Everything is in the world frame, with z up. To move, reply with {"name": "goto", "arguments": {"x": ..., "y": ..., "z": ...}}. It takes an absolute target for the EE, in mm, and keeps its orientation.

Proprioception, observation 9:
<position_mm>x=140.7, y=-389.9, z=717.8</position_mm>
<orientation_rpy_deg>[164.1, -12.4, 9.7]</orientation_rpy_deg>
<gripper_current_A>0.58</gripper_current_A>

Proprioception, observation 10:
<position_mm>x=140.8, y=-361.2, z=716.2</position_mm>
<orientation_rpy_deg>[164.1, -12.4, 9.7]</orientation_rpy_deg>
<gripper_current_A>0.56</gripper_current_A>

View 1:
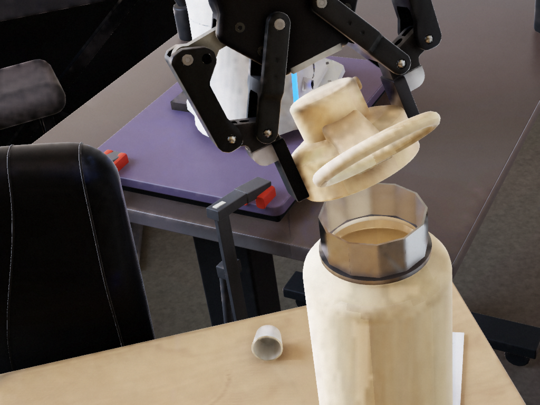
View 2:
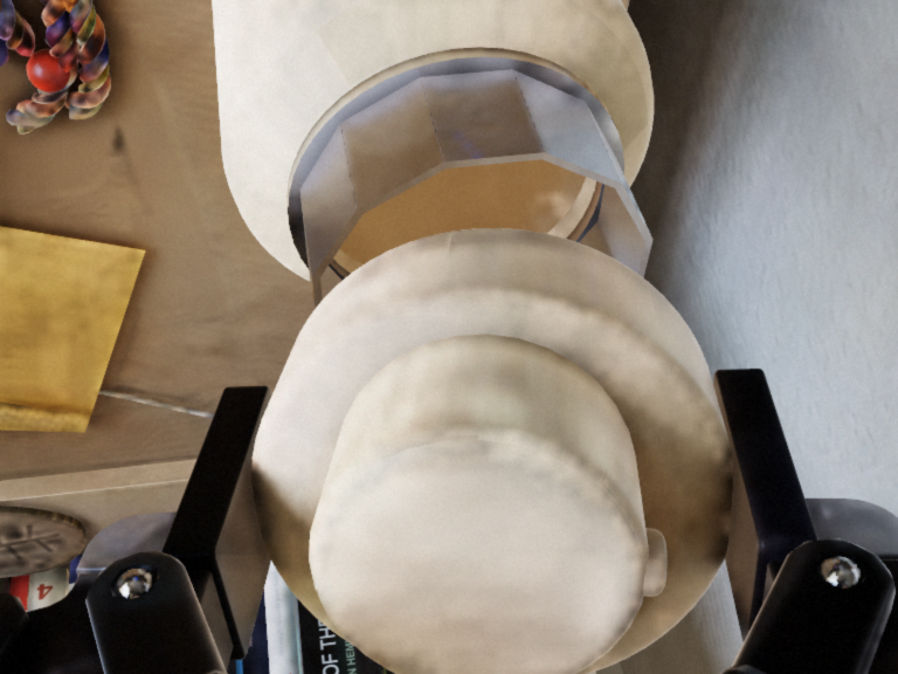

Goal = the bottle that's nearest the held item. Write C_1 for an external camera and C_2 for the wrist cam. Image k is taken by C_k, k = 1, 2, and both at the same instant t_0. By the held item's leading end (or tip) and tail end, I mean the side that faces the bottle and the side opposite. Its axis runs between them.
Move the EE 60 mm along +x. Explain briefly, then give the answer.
Now at x=140.8, y=-361.2, z=716.2
Move by x=60.0, y=0.0, z=0.0
x: 140.8 + 60.0 = 200.8
y: -361.2 + 0.0 = -361.2
z: 716.2 + 0.0 = 716.2
Answer: {"name": "goto", "arguments": {"x": 200.8, "y": -361.2, "z": 716.2}}
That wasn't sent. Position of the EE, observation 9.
x=140.7, y=-389.9, z=717.8
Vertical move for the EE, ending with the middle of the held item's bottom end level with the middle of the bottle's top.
{"name": "goto", "arguments": {"x": 140.8, "y": -361.2, "z": 685.9}}
